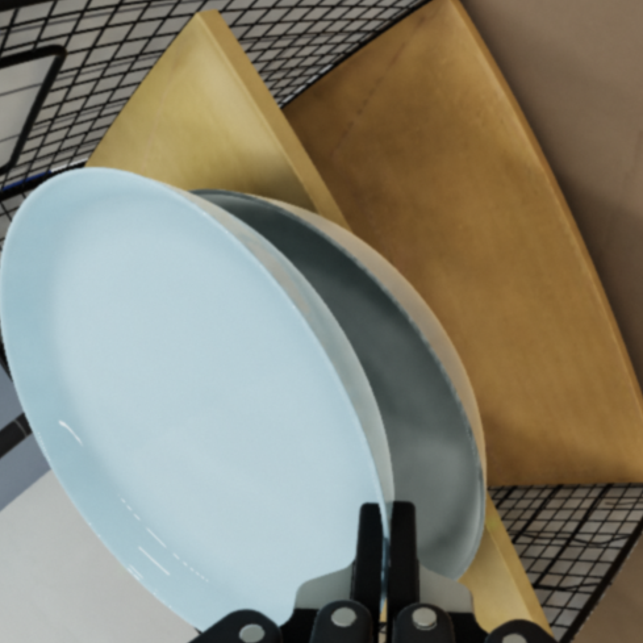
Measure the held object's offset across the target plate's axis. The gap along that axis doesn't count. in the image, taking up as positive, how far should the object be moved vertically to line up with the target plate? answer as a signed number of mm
-17 mm

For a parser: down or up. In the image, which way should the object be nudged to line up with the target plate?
down

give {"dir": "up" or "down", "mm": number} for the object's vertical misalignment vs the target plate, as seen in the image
{"dir": "up", "mm": 17}

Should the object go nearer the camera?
No

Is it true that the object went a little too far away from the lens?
No

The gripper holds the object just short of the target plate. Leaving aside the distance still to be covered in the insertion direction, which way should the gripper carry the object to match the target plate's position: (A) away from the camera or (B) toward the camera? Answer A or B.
A

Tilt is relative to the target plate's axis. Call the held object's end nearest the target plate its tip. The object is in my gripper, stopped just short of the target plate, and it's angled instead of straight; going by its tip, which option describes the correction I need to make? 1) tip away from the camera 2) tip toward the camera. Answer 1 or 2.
2

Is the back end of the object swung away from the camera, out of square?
No

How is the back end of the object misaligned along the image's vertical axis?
Tilted up

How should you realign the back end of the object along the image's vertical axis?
Tilt it down

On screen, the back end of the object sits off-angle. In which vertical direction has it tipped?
Up
